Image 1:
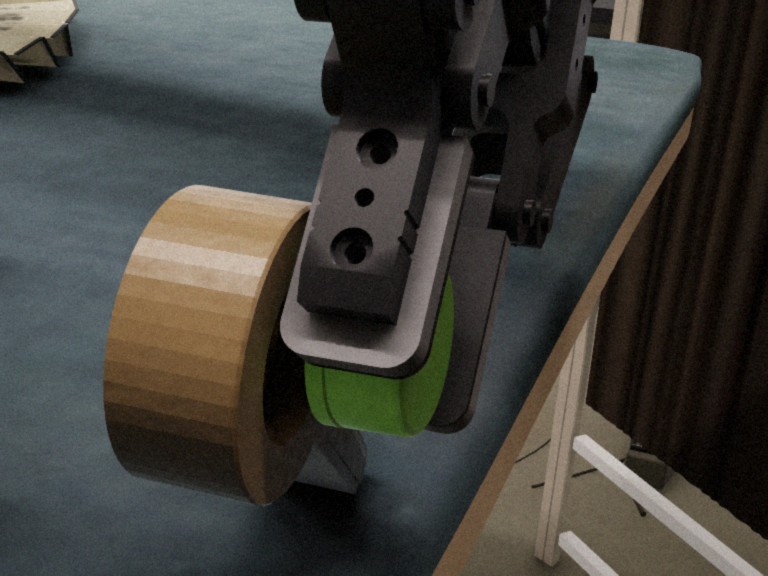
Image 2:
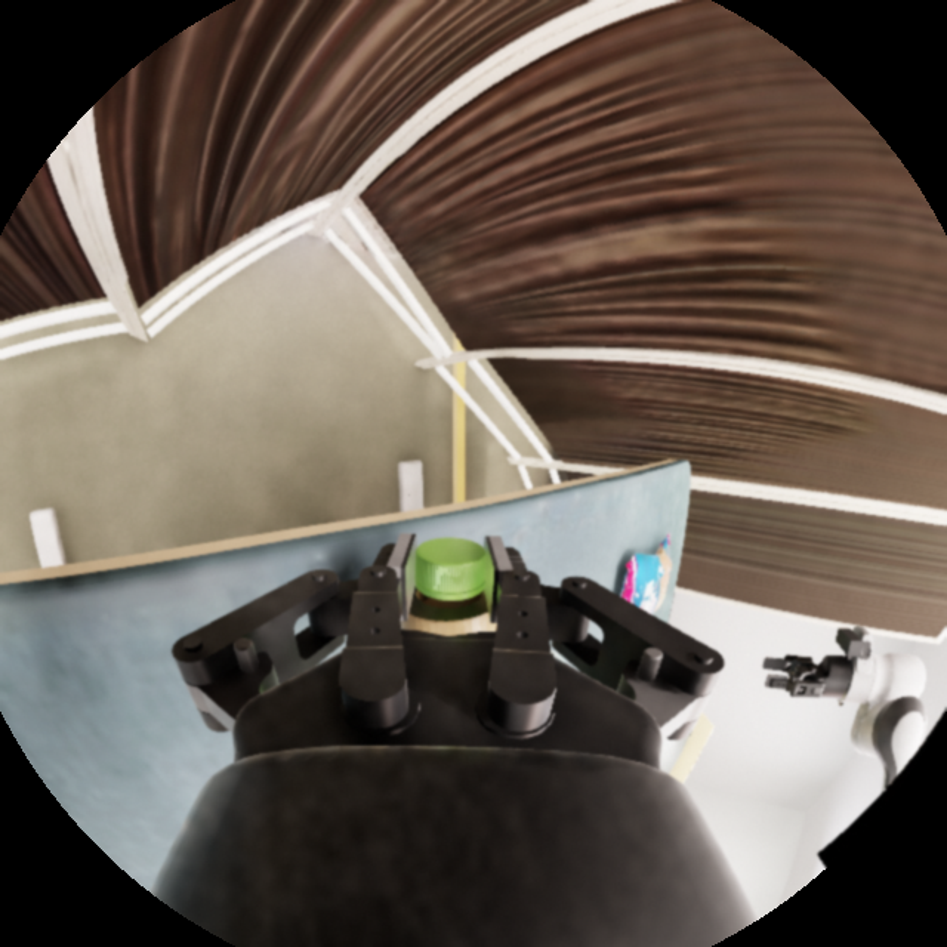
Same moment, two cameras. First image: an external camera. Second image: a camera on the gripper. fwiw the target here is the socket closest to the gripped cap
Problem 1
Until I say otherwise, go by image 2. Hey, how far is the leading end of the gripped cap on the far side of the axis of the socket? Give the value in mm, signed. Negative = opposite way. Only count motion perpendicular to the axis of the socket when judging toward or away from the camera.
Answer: -4.7
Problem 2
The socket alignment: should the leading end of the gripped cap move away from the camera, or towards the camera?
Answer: Away
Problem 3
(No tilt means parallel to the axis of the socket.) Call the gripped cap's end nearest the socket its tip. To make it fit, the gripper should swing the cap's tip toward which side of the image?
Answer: Right
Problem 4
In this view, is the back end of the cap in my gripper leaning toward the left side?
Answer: No
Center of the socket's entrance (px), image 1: (298, 355)
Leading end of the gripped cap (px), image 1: (340, 335)
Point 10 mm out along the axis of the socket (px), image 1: (354, 366)
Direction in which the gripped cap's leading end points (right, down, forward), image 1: [-0.94, -0.13, 0.32]
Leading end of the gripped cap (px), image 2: (450, 582)
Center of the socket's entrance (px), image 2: (450, 590)
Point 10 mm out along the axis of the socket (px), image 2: (449, 570)
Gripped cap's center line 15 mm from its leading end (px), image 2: (450, 551)
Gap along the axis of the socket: 6.3 mm
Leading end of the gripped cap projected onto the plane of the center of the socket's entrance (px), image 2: (451, 595)
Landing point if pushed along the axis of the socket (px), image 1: (305, 328)
